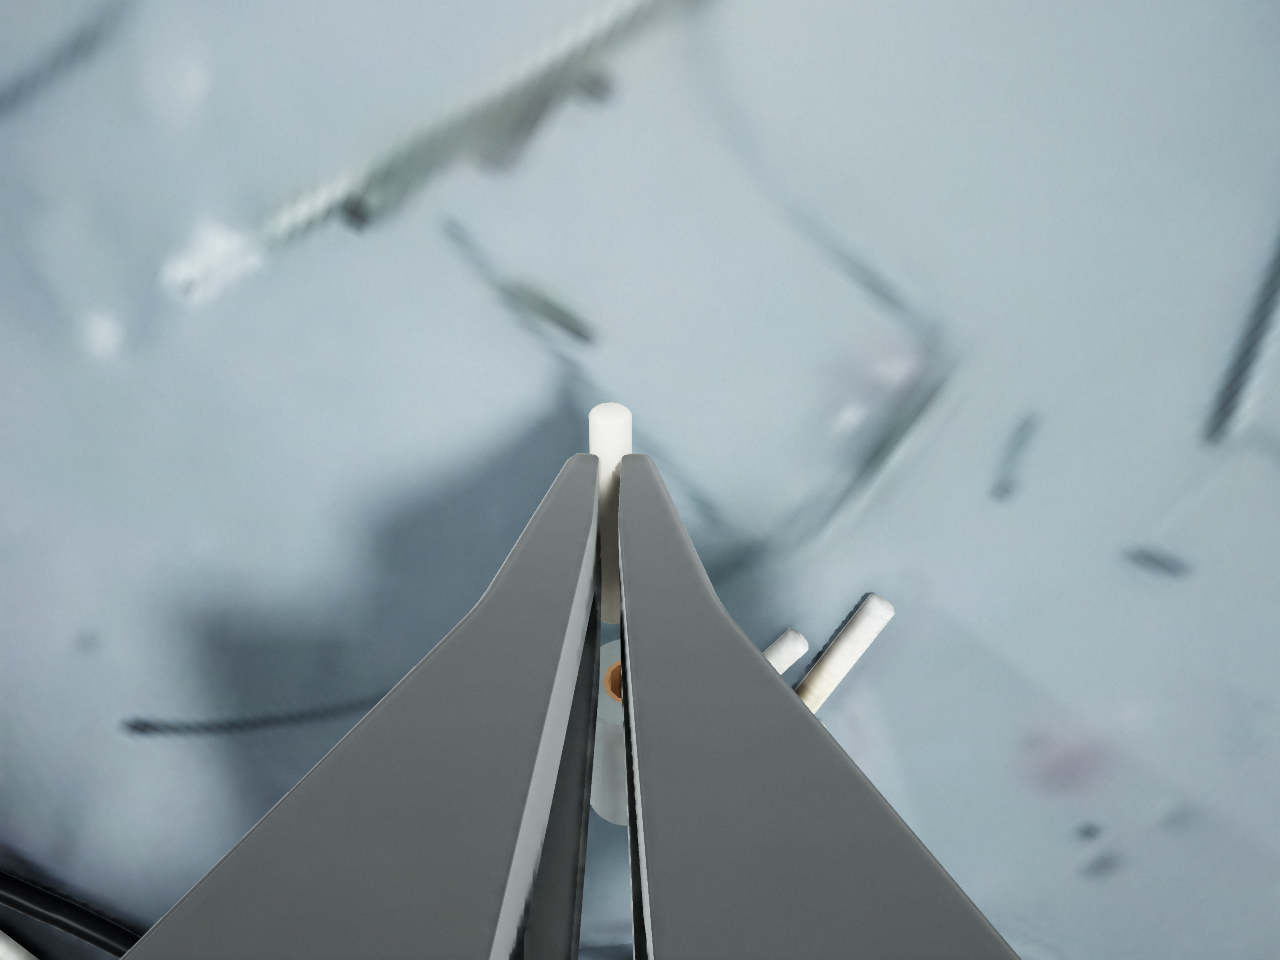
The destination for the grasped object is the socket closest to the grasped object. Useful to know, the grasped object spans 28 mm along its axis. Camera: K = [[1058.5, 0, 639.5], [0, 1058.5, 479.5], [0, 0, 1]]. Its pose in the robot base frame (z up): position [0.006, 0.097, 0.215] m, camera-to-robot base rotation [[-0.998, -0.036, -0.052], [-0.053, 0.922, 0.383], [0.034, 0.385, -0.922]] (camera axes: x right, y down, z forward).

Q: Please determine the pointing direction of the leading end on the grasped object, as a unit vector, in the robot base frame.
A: [-0.06, 0.98, -0.17]
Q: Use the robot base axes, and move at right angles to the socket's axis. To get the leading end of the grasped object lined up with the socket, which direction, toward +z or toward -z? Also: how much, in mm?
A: 2.4 mm -z
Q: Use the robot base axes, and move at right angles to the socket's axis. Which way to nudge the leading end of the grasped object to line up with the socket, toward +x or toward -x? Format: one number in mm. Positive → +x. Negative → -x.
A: -2.0
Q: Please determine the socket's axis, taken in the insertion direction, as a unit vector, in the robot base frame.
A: [-0.05, 0.87, -0.49]
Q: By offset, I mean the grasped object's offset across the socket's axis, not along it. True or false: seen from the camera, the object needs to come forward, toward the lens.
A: False
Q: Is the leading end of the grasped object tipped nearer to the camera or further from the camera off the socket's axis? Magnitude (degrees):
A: 20° nearer
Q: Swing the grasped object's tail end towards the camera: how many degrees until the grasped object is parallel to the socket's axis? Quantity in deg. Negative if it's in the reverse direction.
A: 20
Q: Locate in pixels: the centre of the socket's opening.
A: (628, 681)
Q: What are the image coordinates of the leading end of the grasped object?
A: (613, 614)
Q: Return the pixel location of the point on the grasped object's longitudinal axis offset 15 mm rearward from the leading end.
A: (611, 511)
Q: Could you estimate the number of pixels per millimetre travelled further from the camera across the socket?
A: 6.5
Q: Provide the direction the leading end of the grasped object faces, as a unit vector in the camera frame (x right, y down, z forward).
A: [0.00, 0.84, 0.54]
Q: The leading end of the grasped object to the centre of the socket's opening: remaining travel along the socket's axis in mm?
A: 22.7 mm
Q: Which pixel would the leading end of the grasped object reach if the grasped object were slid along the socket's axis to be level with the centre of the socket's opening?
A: (613, 699)
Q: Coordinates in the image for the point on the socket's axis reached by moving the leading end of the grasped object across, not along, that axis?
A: (630, 594)
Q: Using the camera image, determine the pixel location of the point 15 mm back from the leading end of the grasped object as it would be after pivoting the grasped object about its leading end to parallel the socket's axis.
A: (612, 543)
